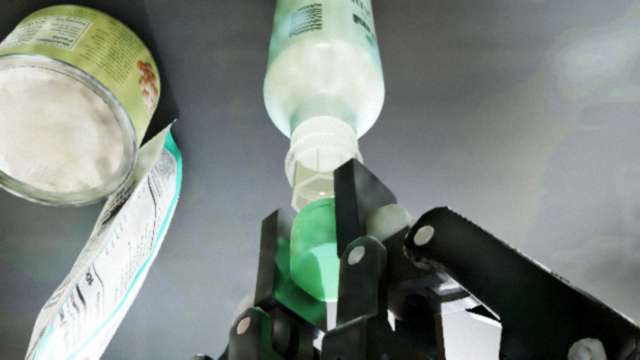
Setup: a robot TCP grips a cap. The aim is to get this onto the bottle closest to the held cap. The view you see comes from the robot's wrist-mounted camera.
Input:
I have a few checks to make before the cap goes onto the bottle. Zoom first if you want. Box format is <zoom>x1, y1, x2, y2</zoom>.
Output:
<zoom>250, 130, 410, 290</zoom>
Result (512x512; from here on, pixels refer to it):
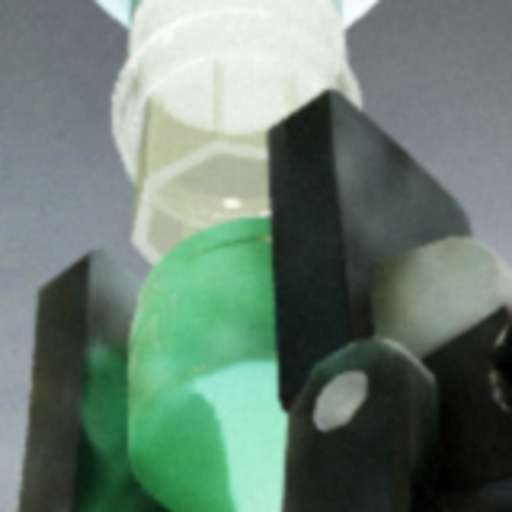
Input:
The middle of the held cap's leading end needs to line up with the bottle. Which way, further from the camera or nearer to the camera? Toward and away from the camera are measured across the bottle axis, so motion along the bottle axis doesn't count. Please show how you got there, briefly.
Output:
Leading end at [268, 318], bottle at [237, 225]
Gap along the axis ≈ 8.7 mm
Pushed straight on, it lands at [266, 259]
Its miss has a component of 34.4 px further from the camera
Scale that way ≈ 7.94 px/mm
Offset = 34.4 / 7.94 = 4.3 mm
Answer: nearer
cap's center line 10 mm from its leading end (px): [270, 391]
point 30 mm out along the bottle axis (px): [238, 447]
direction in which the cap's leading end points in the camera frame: [0.00, -0.60, 0.80]
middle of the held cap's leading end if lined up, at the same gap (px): [237, 284]
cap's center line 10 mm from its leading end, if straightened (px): [269, 392]
